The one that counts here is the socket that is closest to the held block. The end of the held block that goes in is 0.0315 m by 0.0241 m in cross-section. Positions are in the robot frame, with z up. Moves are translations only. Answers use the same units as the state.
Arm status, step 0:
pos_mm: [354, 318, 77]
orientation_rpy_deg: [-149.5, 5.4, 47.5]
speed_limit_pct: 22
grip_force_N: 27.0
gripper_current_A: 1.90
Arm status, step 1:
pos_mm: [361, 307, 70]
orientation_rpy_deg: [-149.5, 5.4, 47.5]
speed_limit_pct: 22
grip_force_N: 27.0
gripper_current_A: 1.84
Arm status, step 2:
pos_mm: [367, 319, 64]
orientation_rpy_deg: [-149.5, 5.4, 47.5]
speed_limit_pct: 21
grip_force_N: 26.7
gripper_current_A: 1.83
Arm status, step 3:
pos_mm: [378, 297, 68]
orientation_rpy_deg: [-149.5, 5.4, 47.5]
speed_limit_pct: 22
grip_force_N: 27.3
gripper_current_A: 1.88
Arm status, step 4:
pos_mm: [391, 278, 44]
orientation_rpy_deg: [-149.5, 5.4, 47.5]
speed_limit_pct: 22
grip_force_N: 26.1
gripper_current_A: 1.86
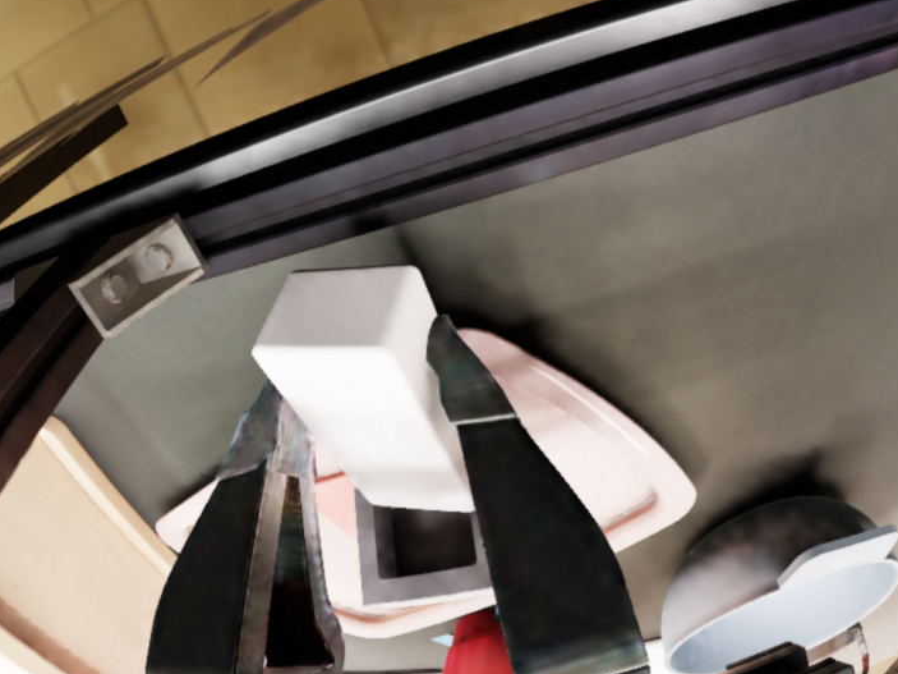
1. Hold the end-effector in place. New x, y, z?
[391, 278, 44]
